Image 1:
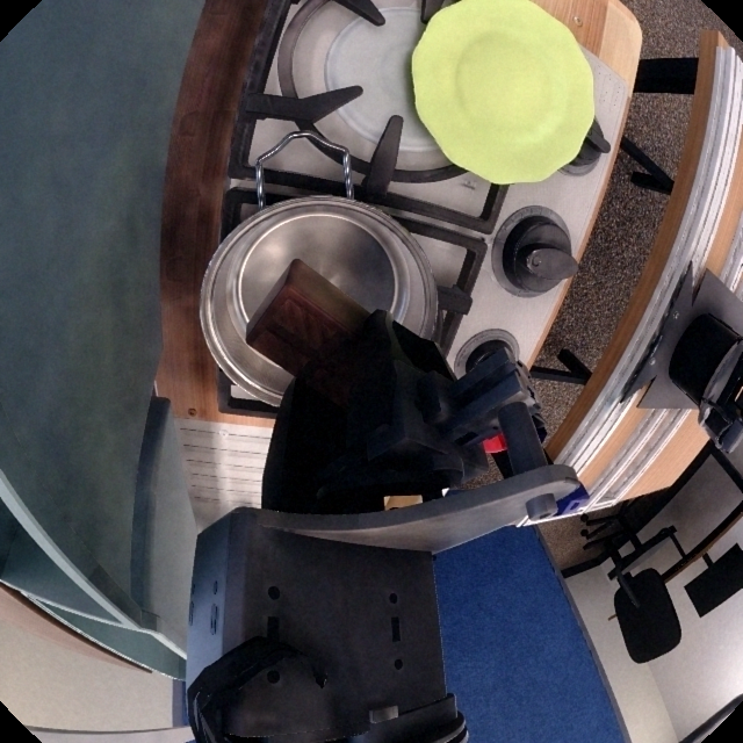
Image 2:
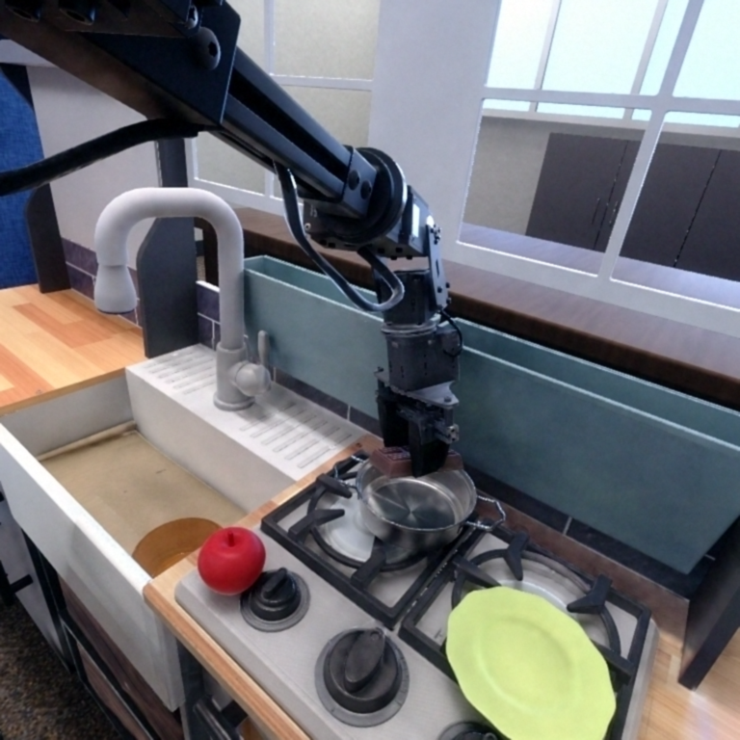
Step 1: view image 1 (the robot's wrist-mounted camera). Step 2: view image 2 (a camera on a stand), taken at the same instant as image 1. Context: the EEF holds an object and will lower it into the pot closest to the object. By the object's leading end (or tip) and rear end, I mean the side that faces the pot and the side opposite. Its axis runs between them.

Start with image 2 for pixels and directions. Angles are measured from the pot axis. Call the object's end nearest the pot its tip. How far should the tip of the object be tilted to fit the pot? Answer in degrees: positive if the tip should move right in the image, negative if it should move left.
-3°
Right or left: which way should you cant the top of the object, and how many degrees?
Right, 3 degrees
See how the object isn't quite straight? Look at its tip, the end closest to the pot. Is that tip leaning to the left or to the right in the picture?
Right
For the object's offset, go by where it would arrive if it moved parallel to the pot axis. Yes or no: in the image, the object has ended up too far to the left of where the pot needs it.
Yes
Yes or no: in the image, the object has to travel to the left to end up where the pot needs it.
No
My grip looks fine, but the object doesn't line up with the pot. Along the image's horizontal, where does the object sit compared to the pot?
To the left of it.
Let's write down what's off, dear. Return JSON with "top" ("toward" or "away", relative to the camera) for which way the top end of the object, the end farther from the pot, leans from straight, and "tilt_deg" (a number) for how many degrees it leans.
{"top": "away", "tilt_deg": 16}
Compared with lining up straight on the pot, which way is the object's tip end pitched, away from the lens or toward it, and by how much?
Toward the lens, 16°
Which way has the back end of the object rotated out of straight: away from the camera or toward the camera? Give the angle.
Away from the camera, 16°
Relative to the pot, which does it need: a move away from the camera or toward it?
away
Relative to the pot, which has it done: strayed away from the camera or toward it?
toward
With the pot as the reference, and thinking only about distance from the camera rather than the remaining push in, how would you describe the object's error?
Closer to the camera than the target
